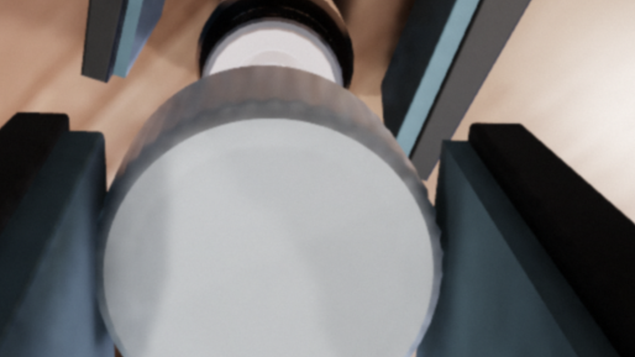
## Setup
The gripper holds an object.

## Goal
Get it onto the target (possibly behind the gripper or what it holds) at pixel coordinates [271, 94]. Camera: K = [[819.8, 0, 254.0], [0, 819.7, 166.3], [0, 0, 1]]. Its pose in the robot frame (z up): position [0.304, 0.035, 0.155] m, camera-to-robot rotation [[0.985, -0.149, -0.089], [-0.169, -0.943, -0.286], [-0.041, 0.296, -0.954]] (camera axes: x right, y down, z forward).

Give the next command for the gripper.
Swing the object's tail end 3 deg left, pivoting on its leading end. Shift the object 3.6 mm up in the image. Then slide it straight on.

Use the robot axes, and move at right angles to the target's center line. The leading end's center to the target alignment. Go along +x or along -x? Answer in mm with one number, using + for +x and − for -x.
0.6

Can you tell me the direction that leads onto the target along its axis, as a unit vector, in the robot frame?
[0.00, 0.00, -1.00]

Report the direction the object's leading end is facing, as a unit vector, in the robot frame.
[-0.06, -0.02, -1.00]

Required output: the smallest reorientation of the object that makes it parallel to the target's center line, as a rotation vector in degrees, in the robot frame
[1, -3, 0]
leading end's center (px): (263, 209)
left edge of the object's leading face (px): (115, 210)
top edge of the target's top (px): (271, 28)
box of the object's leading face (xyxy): [115, 63, 409, 342]
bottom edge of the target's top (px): (270, 157)
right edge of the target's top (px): (336, 95)
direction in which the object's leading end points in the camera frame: [-0.02, -0.27, 0.96]
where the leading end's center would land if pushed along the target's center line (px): (271, 121)
